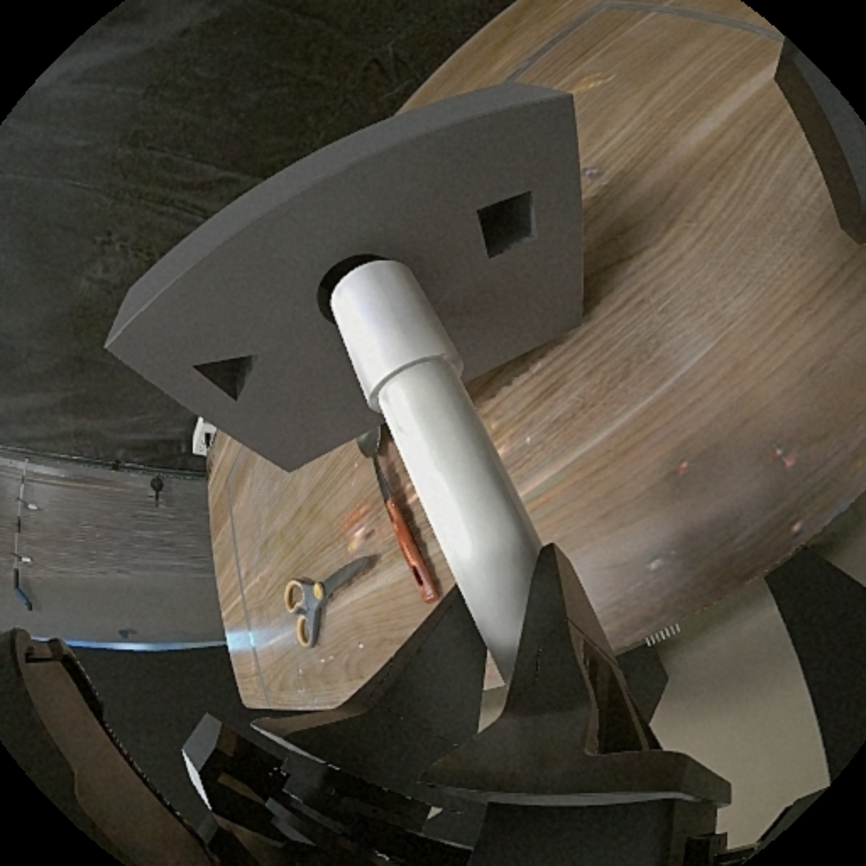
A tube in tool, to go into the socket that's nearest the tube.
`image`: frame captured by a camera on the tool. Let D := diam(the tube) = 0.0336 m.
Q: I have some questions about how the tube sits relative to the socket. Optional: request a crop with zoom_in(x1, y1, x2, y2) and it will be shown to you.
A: zoom_in(270, 170, 770, 670)
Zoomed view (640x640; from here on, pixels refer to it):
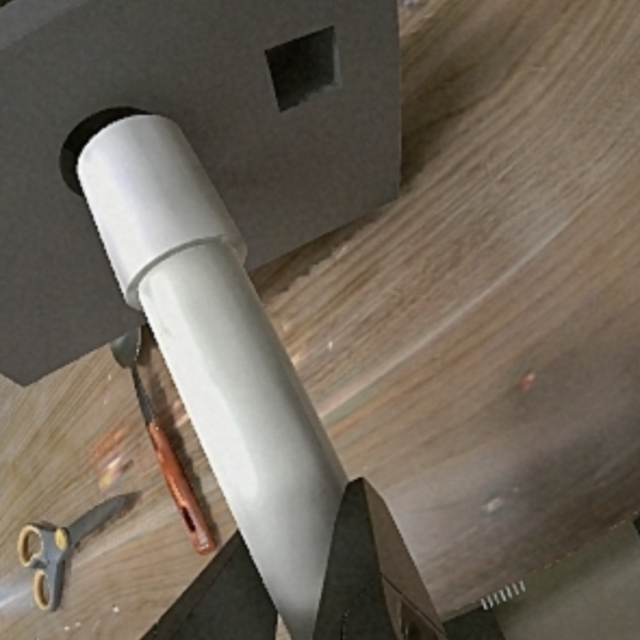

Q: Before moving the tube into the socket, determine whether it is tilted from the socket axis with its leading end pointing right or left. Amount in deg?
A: Left, 1°

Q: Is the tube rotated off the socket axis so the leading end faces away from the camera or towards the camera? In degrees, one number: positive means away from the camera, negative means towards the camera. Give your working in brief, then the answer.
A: If it were straight, the tube would be seen about 36° from end-on
It's seen about 49° from end-on
Its rear end leans 49 - 36 = 13° away from the camera, so its leading end points towards the camera
Answer: -13
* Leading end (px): [131, 157]
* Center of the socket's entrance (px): [115, 157]
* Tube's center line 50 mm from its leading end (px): [197, 296]
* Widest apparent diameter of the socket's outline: 115 px
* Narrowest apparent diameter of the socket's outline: 91 px
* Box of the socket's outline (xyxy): [59, 106, 170, 202]
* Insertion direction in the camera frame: [-0.35, -0.78, 0.51]
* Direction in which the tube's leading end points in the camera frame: [-0.40, -0.86, 0.30]
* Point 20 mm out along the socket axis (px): [131, 194]
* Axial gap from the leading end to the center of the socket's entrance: 6.3 mm
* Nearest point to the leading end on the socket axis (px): [120, 167]
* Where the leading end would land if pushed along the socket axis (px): [126, 147]
